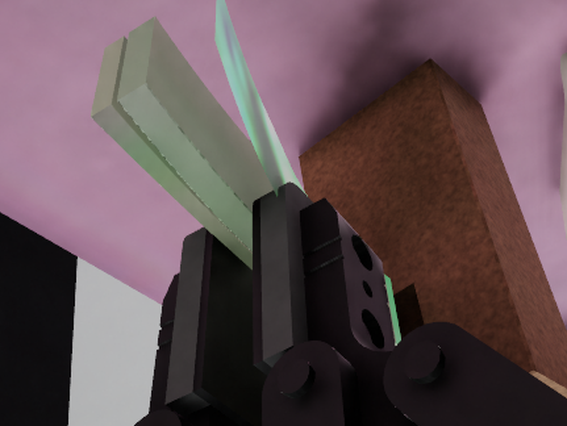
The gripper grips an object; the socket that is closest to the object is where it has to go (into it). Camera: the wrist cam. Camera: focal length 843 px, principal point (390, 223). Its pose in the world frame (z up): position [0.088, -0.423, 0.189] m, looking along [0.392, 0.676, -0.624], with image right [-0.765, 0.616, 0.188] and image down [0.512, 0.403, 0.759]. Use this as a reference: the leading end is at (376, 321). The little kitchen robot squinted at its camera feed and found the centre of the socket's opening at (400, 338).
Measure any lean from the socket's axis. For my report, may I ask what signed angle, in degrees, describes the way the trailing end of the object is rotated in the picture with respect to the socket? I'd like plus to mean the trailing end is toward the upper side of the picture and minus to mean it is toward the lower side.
+13.2°
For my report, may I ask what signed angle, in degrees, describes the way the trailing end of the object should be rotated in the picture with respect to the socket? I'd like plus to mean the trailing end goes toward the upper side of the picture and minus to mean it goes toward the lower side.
-13.2°
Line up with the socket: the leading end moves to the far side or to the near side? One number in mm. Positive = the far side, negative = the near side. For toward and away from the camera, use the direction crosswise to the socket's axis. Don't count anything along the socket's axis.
-1.5
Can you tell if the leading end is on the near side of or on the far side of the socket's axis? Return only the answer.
Far side
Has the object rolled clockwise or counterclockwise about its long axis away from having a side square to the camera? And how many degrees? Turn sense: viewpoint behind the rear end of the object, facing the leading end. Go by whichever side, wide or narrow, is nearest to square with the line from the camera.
26.2° clockwise
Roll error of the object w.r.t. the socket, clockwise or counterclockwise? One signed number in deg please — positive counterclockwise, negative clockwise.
1.4
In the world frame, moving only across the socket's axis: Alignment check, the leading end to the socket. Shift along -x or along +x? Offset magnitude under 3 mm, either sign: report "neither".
neither
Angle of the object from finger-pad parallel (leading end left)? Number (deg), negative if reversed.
0.9
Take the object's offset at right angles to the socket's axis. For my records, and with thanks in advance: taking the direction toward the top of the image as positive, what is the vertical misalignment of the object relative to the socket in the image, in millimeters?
+1.0 mm
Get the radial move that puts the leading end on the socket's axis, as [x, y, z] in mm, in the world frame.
[-0.2, 0.0, 1.8]
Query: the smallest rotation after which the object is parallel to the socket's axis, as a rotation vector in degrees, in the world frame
[-8, 0, 11]
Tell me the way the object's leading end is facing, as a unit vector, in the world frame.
[0.18, 0.97, 0.14]
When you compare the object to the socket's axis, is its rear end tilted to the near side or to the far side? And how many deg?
1.0° to the near side
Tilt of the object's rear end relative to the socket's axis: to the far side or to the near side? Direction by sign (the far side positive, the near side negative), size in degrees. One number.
-1.0
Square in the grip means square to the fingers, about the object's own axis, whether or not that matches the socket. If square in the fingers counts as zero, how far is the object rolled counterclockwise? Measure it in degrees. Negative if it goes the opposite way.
1.1
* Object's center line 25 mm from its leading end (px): (311, 253)
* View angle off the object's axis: 45.5°
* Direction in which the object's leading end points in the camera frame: [0.48, 0.59, 0.65]
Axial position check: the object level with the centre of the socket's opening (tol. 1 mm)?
No
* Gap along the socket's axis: 7.3 mm
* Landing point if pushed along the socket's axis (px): (397, 332)
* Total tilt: 13.3°
